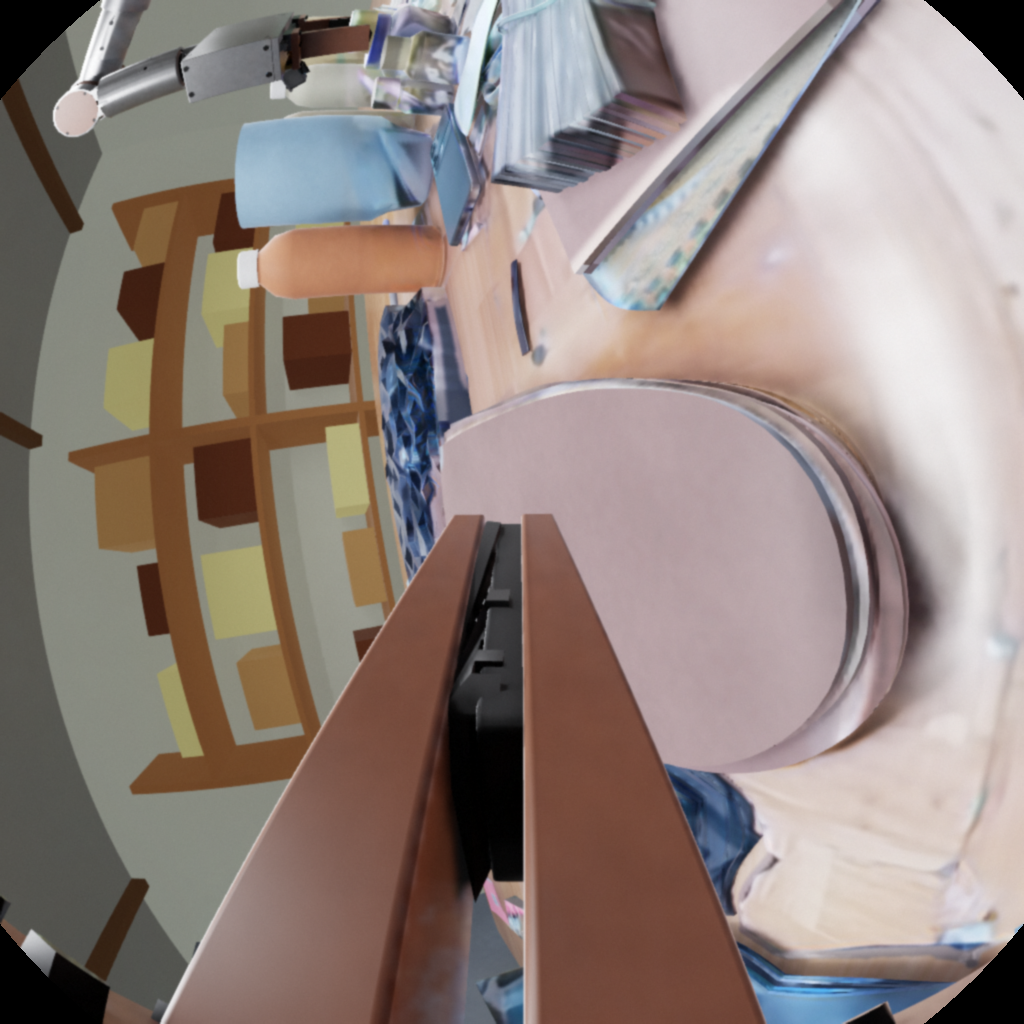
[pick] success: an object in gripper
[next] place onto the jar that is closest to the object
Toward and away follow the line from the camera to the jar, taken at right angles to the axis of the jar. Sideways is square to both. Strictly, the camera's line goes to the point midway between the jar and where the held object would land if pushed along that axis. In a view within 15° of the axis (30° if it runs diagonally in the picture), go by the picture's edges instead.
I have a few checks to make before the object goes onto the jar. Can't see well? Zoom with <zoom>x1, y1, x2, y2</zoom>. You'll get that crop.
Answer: <zoom>340, 0, 450, 110</zoom>
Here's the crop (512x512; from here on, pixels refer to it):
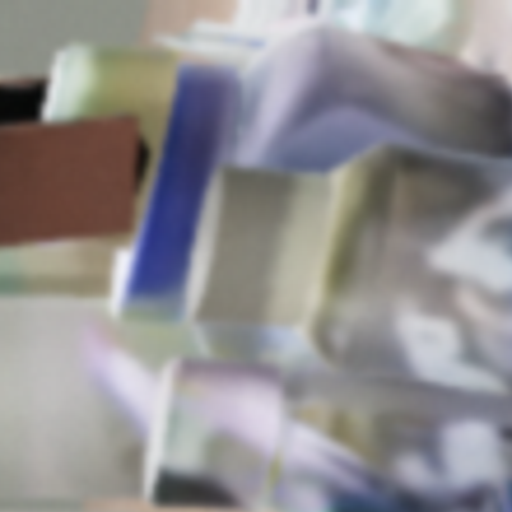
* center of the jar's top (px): [203, 242]
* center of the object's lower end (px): [152, 149]
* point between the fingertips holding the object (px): [124, 148]
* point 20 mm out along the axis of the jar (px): [105, 238]
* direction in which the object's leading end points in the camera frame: [0.90, -0.14, 0.41]
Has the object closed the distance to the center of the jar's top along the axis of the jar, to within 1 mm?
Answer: no
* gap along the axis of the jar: 13 mm
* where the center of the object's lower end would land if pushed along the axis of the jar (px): [217, 153]
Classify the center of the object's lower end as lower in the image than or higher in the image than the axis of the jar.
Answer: higher
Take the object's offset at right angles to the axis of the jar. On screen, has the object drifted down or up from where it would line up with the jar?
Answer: Up
